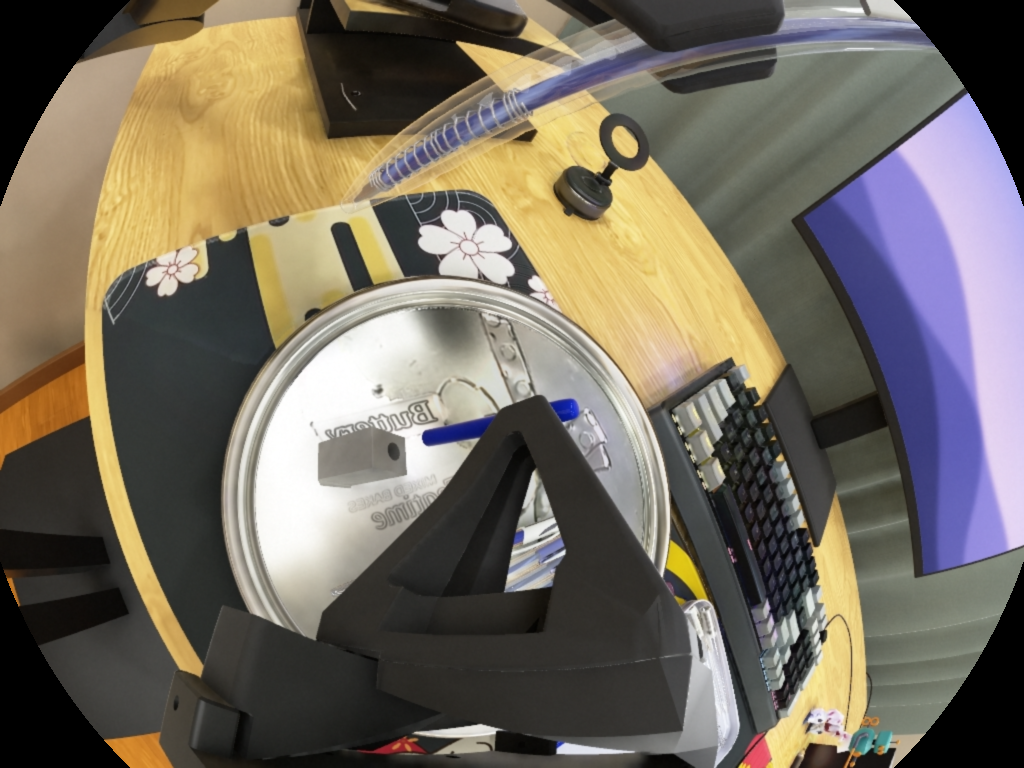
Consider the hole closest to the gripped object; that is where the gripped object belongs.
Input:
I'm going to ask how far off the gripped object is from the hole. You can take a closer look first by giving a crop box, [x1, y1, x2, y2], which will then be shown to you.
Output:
[320, 340, 510, 530]
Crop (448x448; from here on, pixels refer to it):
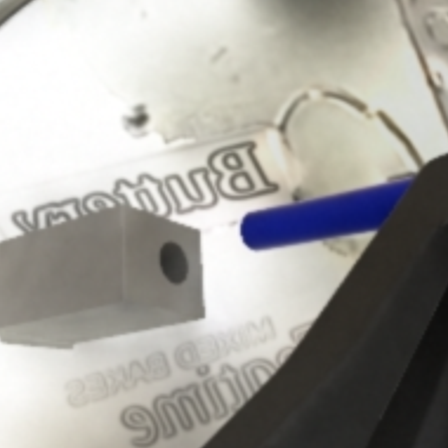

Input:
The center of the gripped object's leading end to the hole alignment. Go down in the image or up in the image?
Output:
Down

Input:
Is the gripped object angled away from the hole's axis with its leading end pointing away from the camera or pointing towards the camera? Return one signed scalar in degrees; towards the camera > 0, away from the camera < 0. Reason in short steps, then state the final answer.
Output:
Leading end at [253, 231]
20 mm back along its center line: [358, 211]
If it were straight, that would be at [368, 200]
The difference has a component of 10.5 px towards the camera
At about 3.22 px/mm, that's 10.5 / 3.22 = 3.3 mm
Its tail end leans asin(3.3 / 20) = 9° that way, so its leading end points away from the camera
Answer: -9

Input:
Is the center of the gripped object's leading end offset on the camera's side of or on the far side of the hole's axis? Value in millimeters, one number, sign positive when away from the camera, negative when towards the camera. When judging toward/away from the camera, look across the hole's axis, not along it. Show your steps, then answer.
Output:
Leading end at [253, 231], hole at [174, 263]
Gap along the axis ≈ 19.1 mm
Pushed straight in, it lands at [159, 256]
Its miss has a component of 12.4 px towards the camera
Scale that way ≈ 3.86 px/mm
Offset = 12.4 / 3.86 = 3.2 mm
Answer: -3.2

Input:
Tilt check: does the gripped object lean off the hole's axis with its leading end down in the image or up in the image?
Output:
Up

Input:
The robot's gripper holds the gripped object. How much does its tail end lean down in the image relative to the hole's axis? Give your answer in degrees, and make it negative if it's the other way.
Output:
3
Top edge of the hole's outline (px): [168, 241]
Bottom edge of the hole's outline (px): [179, 284]
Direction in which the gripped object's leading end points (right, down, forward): [-0.85, 0.23, 0.48]
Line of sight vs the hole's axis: 51 degrees
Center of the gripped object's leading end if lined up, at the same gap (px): [267, 239]
